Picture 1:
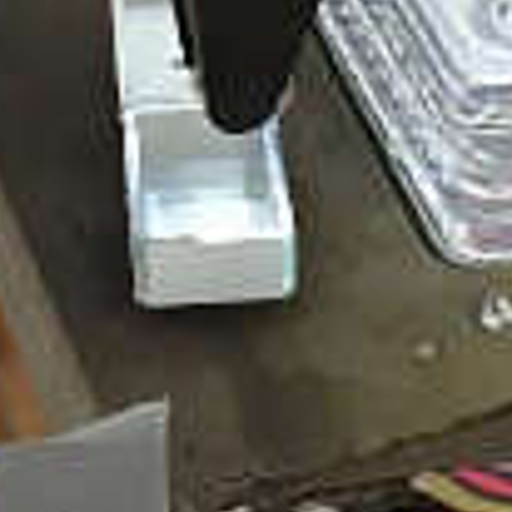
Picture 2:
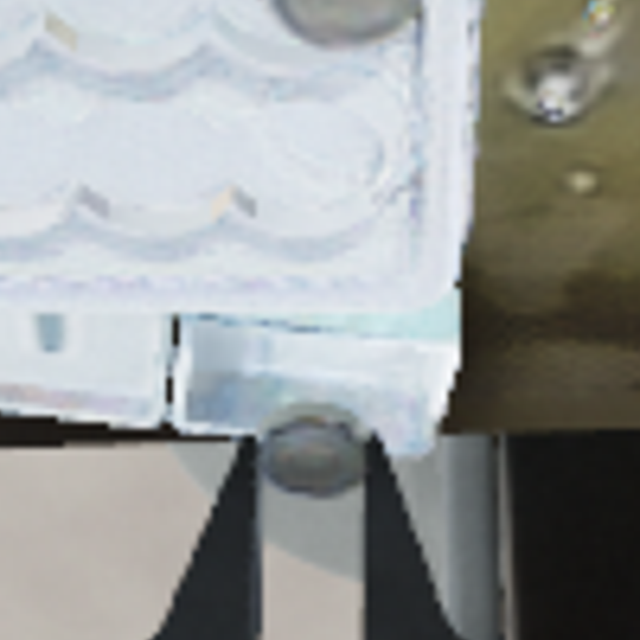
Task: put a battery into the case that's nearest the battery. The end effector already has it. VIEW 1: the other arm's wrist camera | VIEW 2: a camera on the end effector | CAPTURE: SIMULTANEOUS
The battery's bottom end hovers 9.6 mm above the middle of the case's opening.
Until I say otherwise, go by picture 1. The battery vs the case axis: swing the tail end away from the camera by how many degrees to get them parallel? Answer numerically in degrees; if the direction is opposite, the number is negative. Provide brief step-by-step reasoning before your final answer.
Leading end at (240, 97)
10 mm back along its center line: (245, 24)
If it were straight, that would be at (239, 24)
The difference has a component of 0.2 px toward the camera
At about 4.84 px/mm, that's 0.2 / 4.84 = 0.0 mm
Its tail end leans asin(0.0 / 10) = 0° that way
=> 0
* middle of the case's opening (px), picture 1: (206, 169)
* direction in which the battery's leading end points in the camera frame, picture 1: [-0.08, 0.88, 0.47]
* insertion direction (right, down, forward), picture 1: [-0.02, 0.88, 0.47]
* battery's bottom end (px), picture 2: (313, 437)
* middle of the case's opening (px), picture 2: (311, 388)
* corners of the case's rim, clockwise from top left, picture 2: (194, 320), (448, 352), (418, 450), (181, 422)
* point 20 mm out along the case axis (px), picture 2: (304, 550)
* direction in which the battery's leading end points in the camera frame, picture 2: [-0.02, -0.76, 0.65]
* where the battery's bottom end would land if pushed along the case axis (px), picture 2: (316, 362)
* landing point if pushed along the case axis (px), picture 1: (240, 166)
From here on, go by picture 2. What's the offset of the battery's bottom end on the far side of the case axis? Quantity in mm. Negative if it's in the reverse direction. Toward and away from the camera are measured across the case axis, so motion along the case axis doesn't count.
-3.9
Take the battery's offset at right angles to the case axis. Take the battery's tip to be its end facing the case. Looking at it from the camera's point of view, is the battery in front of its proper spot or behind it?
front
